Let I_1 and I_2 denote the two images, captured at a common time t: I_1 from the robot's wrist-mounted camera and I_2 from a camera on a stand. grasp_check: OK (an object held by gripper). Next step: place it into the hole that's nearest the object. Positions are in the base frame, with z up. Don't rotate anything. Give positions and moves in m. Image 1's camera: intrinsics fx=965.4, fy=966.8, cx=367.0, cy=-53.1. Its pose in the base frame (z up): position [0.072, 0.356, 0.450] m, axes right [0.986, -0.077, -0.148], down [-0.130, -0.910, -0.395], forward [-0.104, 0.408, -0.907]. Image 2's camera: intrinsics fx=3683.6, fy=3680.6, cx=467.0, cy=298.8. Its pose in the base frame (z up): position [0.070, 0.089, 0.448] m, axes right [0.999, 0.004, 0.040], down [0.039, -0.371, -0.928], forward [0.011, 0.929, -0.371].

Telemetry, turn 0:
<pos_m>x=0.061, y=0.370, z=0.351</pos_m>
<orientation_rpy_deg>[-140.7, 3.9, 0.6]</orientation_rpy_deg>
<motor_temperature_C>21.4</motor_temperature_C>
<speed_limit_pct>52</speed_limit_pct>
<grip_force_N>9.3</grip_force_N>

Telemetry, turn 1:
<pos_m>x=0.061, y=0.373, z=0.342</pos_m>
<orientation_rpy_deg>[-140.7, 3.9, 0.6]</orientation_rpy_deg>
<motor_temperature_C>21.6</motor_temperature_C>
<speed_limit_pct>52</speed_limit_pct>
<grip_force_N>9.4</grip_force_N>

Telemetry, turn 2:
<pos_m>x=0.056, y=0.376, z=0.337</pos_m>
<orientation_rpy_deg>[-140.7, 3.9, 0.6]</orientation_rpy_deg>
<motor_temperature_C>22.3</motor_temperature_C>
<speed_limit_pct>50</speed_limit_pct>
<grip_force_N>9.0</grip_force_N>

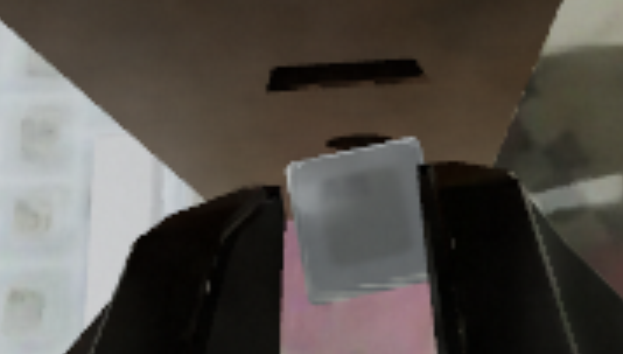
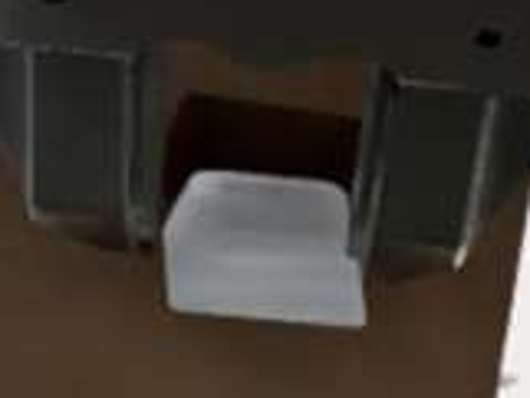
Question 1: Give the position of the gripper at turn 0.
x=0.061, y=0.370, z=0.351
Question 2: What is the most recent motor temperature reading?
22.3 C
